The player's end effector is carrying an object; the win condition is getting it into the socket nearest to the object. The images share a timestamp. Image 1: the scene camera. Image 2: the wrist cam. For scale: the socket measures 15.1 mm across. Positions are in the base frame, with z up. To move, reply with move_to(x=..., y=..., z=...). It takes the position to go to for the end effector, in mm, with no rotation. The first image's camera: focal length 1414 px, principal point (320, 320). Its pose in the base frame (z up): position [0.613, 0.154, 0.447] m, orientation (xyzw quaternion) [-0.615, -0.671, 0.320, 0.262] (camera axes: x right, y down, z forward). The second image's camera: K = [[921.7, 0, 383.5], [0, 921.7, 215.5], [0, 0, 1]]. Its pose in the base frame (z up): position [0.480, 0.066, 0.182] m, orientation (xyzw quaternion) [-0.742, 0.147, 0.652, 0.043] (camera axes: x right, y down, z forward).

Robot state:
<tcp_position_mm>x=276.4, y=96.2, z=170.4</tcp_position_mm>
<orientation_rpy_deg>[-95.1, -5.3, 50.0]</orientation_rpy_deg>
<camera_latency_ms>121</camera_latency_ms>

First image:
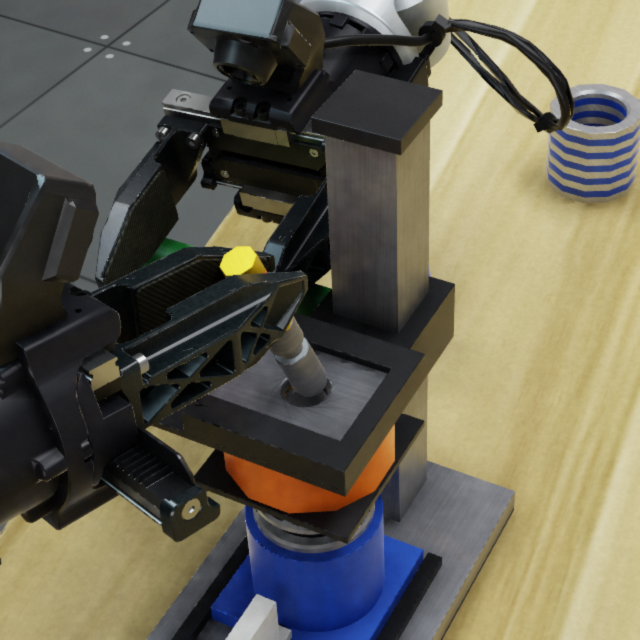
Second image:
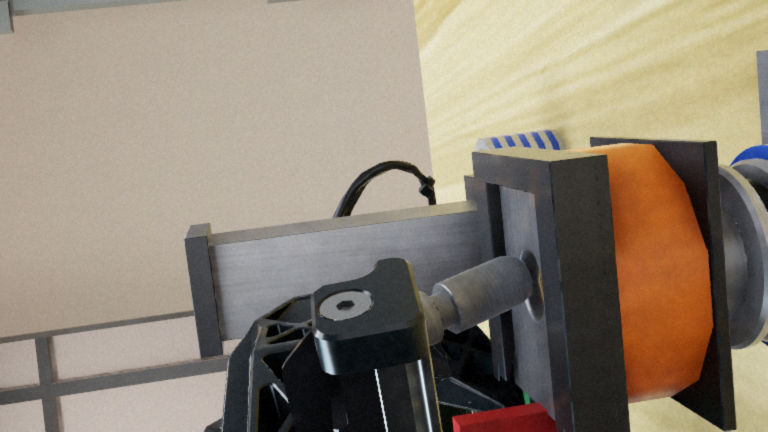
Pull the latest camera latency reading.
121 ms

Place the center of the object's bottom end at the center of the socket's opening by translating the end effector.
move_to(x=276.3, y=93.8, z=168.1)

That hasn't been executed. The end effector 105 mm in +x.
move_to(x=381.4, y=96.2, z=170.4)
